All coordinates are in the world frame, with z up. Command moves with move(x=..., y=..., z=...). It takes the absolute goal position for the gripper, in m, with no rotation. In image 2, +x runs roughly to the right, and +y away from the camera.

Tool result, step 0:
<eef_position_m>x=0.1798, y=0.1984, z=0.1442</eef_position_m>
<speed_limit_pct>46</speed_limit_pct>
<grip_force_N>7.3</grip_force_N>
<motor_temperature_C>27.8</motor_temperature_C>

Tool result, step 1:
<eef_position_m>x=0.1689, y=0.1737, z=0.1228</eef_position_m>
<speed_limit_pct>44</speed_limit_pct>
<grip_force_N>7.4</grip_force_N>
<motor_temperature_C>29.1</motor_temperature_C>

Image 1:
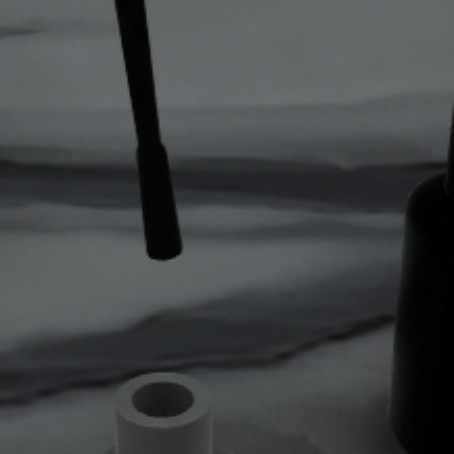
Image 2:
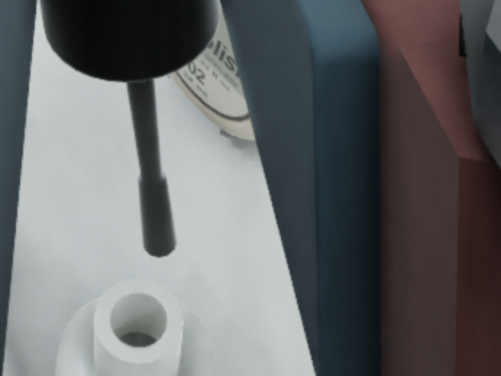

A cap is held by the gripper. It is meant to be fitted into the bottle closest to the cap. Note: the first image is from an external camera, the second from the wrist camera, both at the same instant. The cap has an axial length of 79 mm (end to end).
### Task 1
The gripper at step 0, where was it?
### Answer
x=0.1798, y=0.1984, z=0.1442

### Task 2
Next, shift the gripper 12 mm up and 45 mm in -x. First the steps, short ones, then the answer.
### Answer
Now at x=0.1689, y=0.1737, z=0.1228
Move by x=-0.0450, y=0.0000, z=0.0120
x: 0.1689 - 0.0450 = 0.1239
y: 0.1737 + 0.0000 = 0.1737
z: 0.1228 + 0.0120 = 0.1348
=> move(x=0.1239, y=0.1737, z=0.1348)

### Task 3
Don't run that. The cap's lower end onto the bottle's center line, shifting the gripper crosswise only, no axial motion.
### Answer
move(x=0.1668, y=0.1735, z=0.1228)

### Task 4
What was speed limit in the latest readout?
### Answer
44%
